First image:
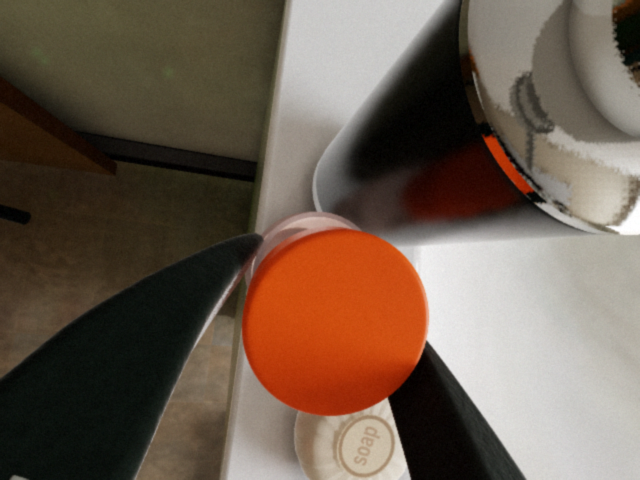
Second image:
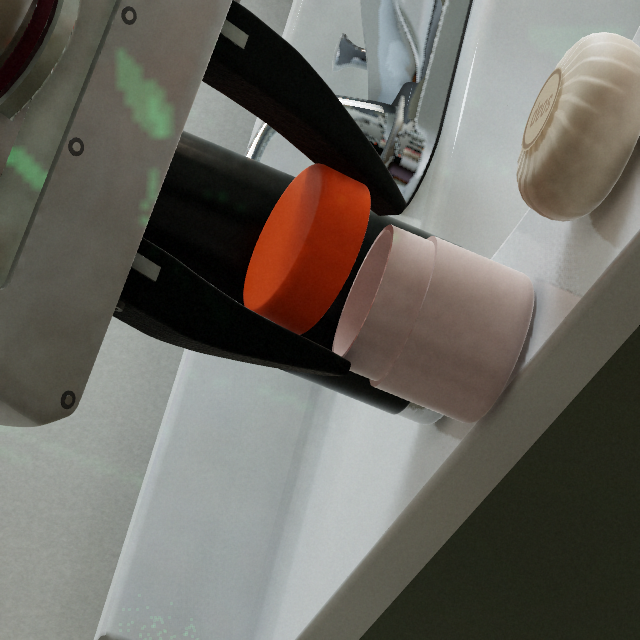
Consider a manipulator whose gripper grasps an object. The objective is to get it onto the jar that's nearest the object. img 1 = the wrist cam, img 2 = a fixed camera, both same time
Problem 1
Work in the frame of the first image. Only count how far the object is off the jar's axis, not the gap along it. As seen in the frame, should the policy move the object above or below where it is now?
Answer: Above

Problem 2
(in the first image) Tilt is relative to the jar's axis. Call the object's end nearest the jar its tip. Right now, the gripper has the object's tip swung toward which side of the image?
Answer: Right

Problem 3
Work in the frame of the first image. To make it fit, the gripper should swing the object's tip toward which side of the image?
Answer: Left

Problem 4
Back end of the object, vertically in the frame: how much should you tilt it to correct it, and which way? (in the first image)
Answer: 8°, up

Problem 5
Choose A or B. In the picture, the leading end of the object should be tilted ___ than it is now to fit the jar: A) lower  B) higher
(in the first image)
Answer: A
